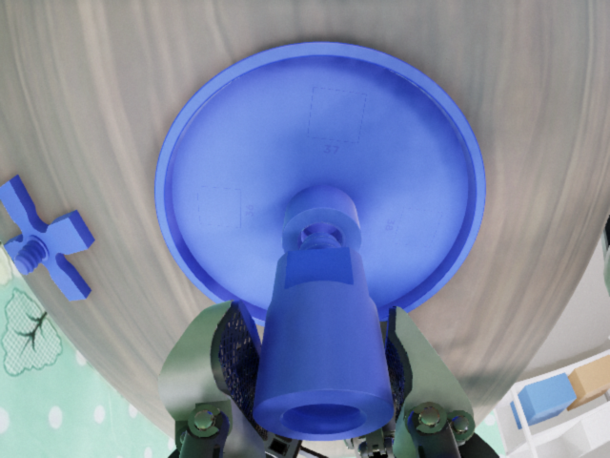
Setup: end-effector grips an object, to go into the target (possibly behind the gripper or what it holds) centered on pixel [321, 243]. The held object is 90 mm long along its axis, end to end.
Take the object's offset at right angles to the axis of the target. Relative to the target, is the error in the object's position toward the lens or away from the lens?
Toward the lens
